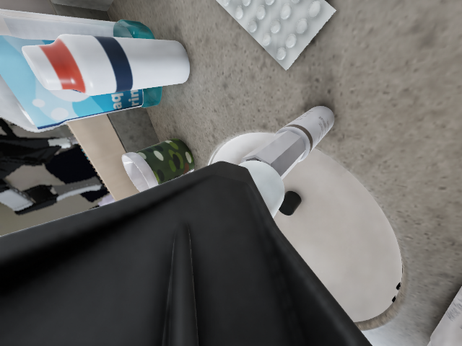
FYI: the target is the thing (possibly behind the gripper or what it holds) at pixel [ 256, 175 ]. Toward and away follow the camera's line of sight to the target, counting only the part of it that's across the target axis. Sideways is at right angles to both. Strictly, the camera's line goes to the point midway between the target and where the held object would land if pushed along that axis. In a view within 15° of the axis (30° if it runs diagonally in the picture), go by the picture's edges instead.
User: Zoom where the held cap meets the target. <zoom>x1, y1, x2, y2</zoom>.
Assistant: <zoom>210, 150, 310, 250</zoom>
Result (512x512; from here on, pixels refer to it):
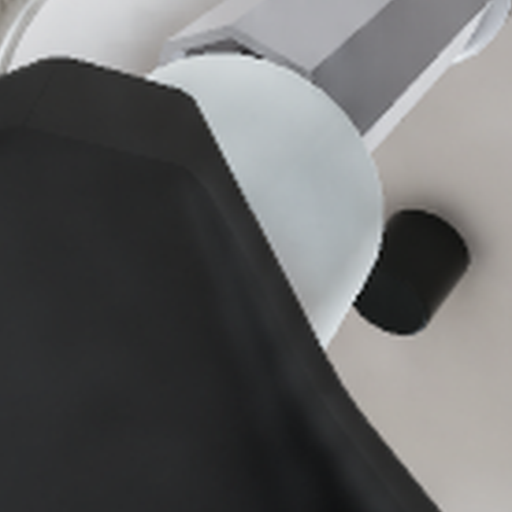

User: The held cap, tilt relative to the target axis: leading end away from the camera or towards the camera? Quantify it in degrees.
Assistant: 12° away

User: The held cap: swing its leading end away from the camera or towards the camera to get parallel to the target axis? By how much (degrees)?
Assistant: 12° towards
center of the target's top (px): x=237, y=128

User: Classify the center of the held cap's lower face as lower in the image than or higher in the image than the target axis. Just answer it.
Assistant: lower

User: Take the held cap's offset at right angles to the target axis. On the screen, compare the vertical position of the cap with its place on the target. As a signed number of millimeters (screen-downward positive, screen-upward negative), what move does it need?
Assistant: -4.8 mm

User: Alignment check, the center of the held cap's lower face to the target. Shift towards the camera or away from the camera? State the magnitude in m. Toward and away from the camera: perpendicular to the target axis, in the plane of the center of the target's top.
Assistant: 0.0001 m away
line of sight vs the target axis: 44°
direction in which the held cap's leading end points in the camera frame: [0.53, -0.34, 0.78]
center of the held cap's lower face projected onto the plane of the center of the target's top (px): x=269, y=160
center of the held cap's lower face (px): x=243, y=185
